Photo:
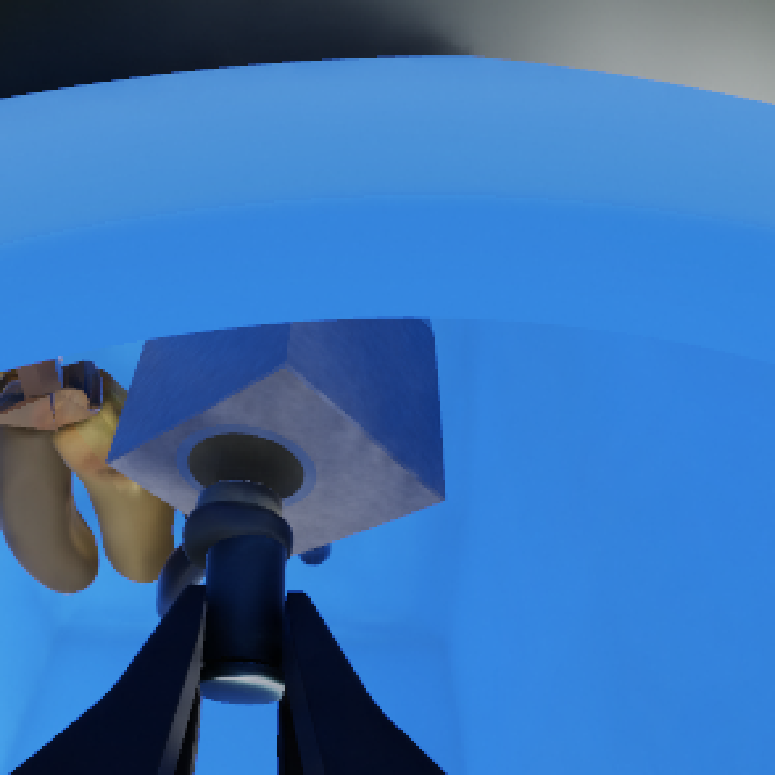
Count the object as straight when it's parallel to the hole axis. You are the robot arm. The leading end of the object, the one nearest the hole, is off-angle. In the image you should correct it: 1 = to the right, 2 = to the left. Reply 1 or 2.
1

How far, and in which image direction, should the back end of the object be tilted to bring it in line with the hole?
5° to the left

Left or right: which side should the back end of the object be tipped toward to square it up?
Left
